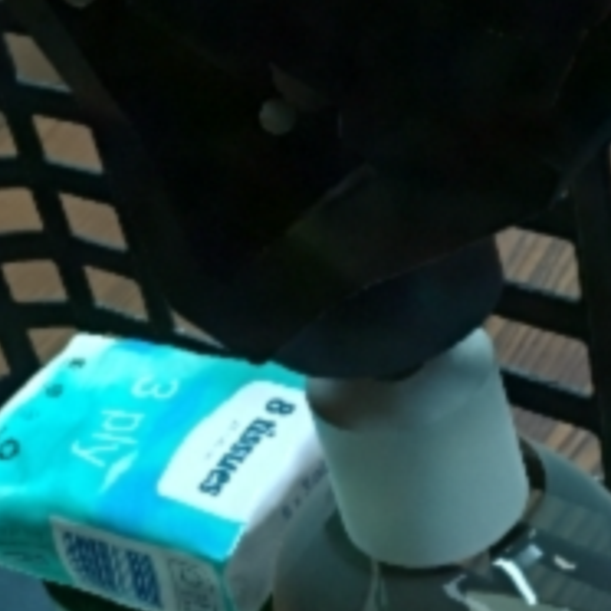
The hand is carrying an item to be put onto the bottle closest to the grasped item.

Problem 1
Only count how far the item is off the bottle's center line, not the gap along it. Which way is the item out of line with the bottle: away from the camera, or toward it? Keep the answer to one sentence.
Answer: It is out of line toward the camera.

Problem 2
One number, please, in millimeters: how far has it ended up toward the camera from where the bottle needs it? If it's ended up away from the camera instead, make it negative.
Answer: +5 mm
